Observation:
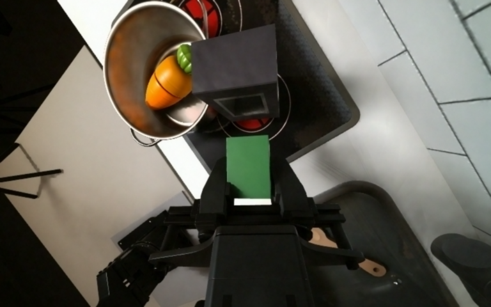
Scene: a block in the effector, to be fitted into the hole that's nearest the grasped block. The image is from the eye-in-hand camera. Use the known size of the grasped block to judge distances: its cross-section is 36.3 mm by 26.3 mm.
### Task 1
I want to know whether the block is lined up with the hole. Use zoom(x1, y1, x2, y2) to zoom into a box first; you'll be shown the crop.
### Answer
zoom(170, 70, 350, 250)
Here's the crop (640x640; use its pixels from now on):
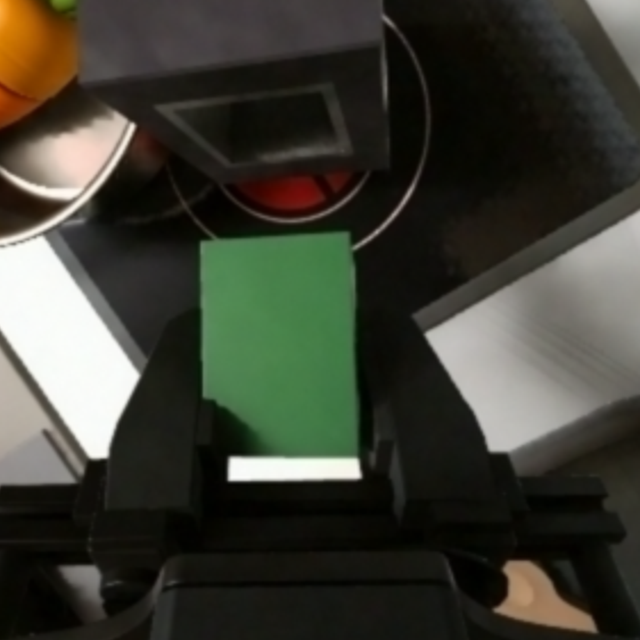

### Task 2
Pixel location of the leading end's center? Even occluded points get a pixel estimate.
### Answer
(288, 254)

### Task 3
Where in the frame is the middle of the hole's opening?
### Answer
(268, 134)

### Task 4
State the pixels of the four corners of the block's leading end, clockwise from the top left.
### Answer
(200, 240), (350, 230), (354, 265), (244, 271)

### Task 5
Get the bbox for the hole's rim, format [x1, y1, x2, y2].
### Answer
[171, 91, 342, 163]

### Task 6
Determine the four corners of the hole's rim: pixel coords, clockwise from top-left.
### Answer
(171, 110), (321, 91), (342, 152), (232, 163)

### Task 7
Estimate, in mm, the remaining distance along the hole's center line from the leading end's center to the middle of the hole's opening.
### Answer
25.5 mm

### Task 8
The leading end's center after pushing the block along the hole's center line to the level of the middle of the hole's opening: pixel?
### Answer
(283, 132)

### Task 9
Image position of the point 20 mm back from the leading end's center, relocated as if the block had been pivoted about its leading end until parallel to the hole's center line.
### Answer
(291, 351)

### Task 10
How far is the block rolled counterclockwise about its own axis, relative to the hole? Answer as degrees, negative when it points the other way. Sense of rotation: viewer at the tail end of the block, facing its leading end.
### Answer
-3.5

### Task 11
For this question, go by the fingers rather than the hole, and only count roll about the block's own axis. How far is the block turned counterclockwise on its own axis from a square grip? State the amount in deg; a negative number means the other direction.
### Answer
+8.4

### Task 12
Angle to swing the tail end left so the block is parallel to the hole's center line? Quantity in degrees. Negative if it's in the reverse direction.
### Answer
-0.5

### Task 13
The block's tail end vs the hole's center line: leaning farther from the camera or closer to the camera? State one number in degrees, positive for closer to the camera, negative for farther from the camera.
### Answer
+4.6

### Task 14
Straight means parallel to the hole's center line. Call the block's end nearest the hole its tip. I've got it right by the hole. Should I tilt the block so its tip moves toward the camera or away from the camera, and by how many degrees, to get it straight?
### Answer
Tip toward the camera, 4.6°
